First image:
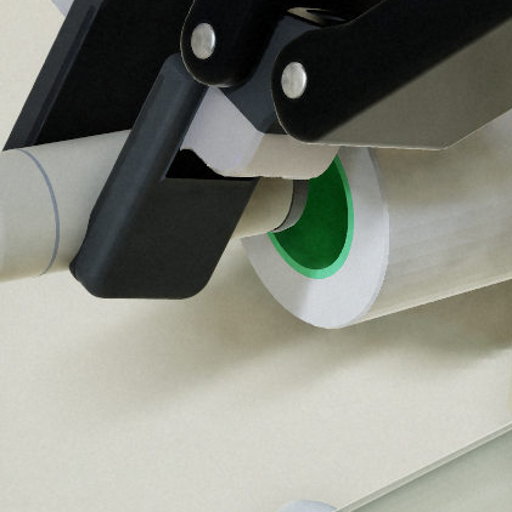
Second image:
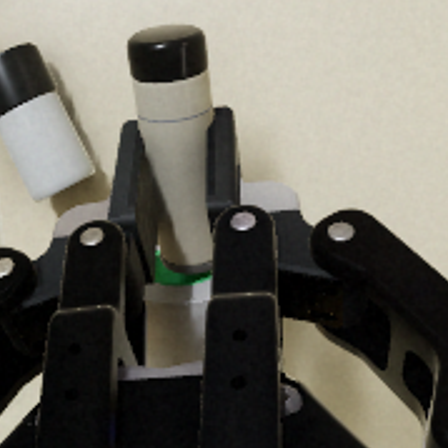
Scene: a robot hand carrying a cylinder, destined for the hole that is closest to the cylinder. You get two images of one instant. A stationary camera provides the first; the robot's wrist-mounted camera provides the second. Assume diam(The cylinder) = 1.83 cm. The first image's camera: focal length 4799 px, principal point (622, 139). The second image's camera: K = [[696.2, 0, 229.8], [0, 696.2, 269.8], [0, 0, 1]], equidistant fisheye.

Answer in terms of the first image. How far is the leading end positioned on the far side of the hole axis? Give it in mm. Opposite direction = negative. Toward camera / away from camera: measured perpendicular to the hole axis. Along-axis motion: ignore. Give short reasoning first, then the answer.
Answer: The first image: leading end at (275, 167), hole at (303, 197)
The second image: leading end at (194, 255), hole at (188, 261)
Let g be the gap along the axis, d the offset away from the first image's camera, and s the offset downward in the first image
s ≈ -5.2 mm
In the first image it looks 2.8 mm out along the axis: 0.83 g + 0.56 d = 2.8
In the second image it looks 1.9 mm across the axis (right is positive): 0.82 d - 0.57 s = 1.9
Solving: g = 4.2 mm, d = -1.3 mm
Answer: -1.3
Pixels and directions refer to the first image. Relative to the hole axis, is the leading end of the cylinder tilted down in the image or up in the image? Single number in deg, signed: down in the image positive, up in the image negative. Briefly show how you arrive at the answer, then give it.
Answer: Leading end at (275, 167)
30 mm back along its center line: (96, 199)
If it were straight, that would be at (102, 212)
The difference has a component of 13.6 px up in the image
At about 7.12 px/mm, that's 13.6 / 7.12 = 1.9 mm
Its tail end leans asin(1.9 / 30) = 4° that way, so its leading end points down in the image
Answer: 4
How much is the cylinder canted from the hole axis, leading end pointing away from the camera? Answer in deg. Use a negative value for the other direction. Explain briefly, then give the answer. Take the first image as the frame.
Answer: If it were straight, the cylinder would be seen about 56° from end-on
It's seen about 58° from end-on
Its tail end leans 58 - 56 = 2° farther from the camera, so its leading end points closer to the camera
Answer: -2
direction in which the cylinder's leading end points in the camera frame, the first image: [0.79, -0.15, 0.60]
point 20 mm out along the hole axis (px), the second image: (175, 196)
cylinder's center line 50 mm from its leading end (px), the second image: (170, 74)
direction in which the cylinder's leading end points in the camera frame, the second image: [0.09, 0.82, 0.56]
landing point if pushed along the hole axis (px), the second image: (197, 269)
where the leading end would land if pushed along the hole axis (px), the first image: (299, 161)
